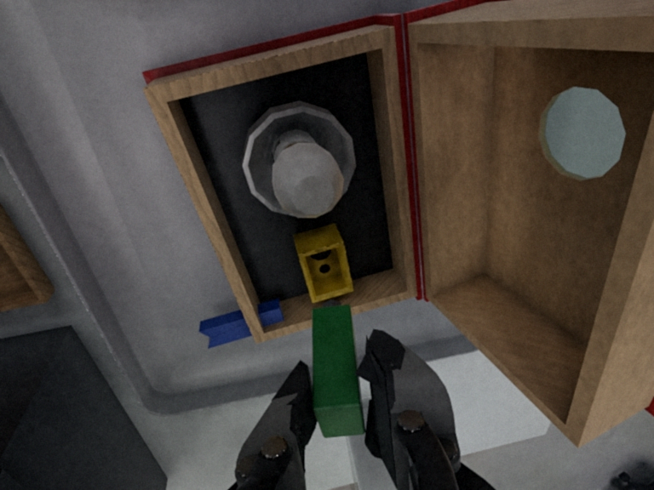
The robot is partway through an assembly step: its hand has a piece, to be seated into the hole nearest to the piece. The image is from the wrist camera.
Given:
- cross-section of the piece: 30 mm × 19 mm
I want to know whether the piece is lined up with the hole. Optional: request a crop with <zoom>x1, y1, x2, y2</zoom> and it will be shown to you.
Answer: <zoom>210, 220, 460, 470</zoom>
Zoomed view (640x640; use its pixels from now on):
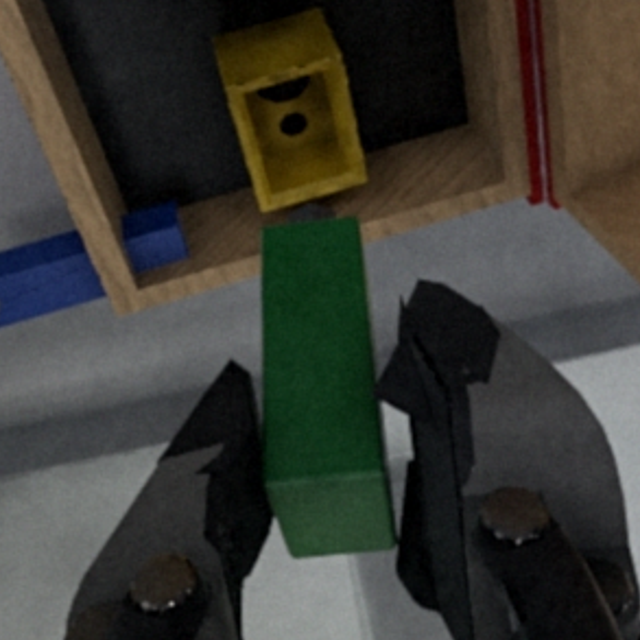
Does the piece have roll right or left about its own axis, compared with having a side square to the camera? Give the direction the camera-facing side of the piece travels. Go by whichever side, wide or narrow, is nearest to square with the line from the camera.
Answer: left
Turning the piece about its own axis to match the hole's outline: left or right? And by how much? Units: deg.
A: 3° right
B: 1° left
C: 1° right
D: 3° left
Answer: D
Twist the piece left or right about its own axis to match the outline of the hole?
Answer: left
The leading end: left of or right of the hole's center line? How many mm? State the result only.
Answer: left, 3.5 mm
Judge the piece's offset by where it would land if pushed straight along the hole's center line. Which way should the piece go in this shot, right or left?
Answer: It should go right.
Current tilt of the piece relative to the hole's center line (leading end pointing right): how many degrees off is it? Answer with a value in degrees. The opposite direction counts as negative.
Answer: +11
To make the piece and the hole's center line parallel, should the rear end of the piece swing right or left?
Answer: right
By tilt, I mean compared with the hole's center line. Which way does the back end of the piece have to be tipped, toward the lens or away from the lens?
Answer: Toward the lens
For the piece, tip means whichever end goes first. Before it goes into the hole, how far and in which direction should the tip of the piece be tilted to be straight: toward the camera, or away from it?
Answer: 8° away from the camera
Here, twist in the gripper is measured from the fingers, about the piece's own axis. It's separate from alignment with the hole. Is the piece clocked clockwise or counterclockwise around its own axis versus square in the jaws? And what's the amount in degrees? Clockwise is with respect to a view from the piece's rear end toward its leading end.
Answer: clockwise, 1°
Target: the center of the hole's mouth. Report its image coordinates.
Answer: (300, 137)
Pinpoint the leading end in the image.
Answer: (315, 235)
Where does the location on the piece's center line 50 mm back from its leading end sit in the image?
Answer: (331, 480)
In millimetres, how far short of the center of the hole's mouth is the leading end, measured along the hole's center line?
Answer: 34.4 mm
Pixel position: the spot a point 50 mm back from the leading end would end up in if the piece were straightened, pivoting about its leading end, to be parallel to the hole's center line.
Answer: (382, 443)
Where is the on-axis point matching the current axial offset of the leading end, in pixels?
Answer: (333, 235)
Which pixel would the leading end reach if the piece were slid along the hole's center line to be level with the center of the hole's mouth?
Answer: (284, 137)
